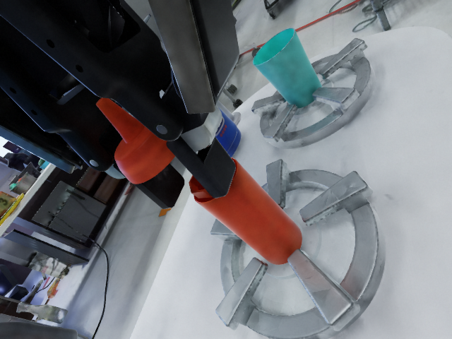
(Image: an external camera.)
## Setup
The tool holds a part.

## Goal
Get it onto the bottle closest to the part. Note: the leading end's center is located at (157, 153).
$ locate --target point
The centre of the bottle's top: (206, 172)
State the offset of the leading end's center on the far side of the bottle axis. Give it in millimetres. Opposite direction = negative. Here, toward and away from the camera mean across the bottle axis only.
-13.4
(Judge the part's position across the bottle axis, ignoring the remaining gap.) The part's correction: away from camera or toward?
Away from the camera.
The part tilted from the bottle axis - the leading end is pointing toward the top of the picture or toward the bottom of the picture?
Down
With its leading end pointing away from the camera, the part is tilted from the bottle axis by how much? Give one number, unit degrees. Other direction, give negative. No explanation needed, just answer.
5
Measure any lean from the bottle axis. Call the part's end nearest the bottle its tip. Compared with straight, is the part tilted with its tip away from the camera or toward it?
It's tilted with its tip away from the camera.
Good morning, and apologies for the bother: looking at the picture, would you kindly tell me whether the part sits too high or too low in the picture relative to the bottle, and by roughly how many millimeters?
Too low, by 7.8 mm
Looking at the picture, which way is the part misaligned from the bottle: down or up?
Down
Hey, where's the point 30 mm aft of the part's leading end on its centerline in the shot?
(102, 106)
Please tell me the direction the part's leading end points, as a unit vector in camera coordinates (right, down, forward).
[0.58, 0.58, 0.57]
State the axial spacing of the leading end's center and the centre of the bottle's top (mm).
33.3 mm
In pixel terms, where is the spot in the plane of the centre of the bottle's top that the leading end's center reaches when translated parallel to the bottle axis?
(206, 190)
